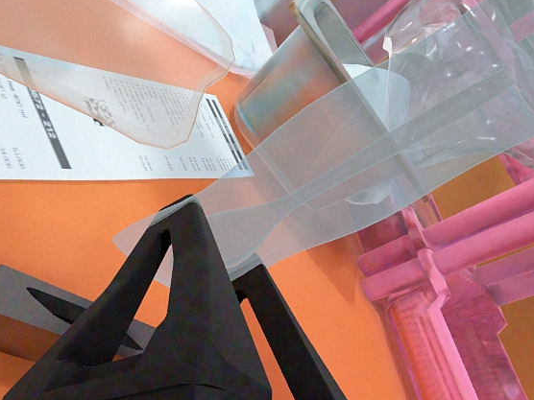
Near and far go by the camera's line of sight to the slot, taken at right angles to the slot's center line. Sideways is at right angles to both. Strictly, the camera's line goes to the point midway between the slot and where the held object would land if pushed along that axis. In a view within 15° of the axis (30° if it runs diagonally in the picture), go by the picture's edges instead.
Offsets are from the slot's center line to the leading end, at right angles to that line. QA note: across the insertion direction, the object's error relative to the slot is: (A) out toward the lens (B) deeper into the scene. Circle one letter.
B

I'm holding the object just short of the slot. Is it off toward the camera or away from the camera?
It's off away from the camera.

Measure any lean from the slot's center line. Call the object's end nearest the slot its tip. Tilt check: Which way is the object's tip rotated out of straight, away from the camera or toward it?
The tip is rotated 9° toward the camera.

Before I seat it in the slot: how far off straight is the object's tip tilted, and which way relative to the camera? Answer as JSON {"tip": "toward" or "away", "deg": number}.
{"tip": "toward", "deg": 9}
